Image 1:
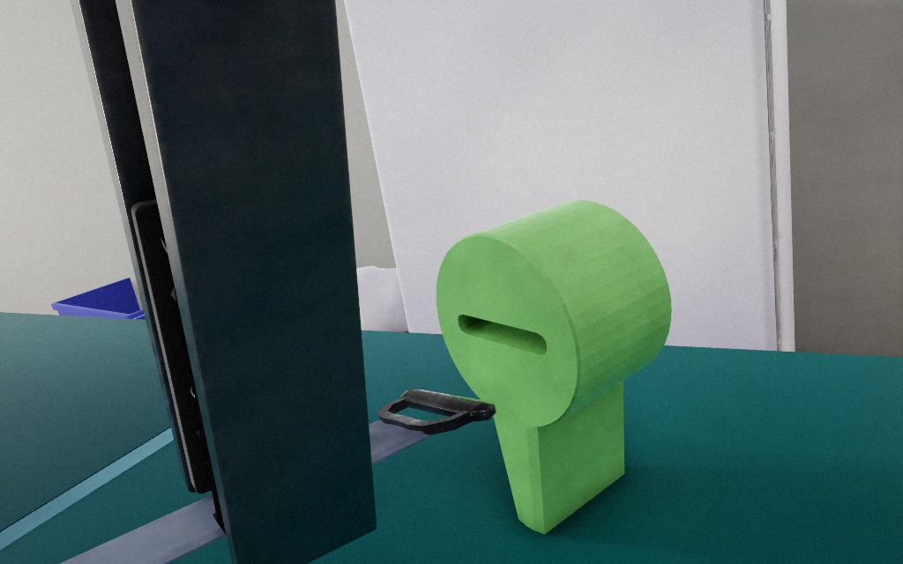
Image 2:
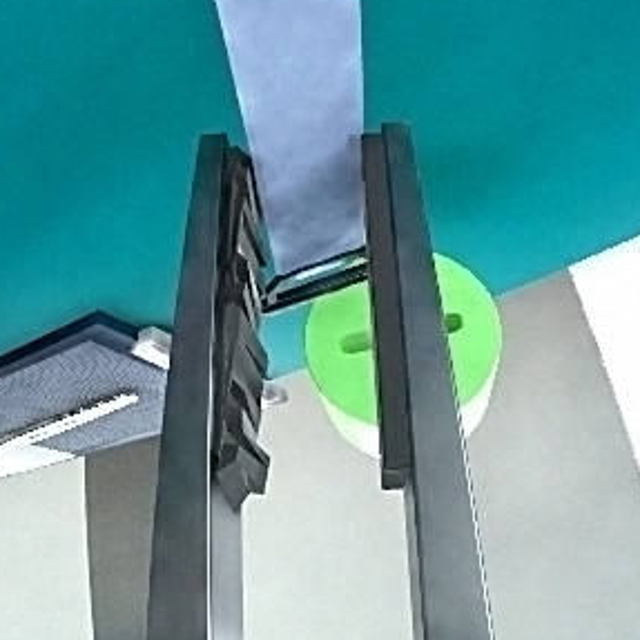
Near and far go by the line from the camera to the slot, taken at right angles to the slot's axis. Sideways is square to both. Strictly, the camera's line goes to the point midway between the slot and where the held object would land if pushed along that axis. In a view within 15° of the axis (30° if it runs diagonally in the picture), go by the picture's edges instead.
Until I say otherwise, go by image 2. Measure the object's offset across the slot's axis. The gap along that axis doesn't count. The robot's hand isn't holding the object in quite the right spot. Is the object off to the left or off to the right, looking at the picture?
It's off to the left.

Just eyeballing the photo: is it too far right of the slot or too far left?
It's too far left.

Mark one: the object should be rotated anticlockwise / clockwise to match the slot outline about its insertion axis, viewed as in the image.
clockwise

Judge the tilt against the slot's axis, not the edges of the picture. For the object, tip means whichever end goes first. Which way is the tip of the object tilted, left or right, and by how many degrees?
Left, 2 degrees

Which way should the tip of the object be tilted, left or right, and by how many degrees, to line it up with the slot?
Right, 2 degrees
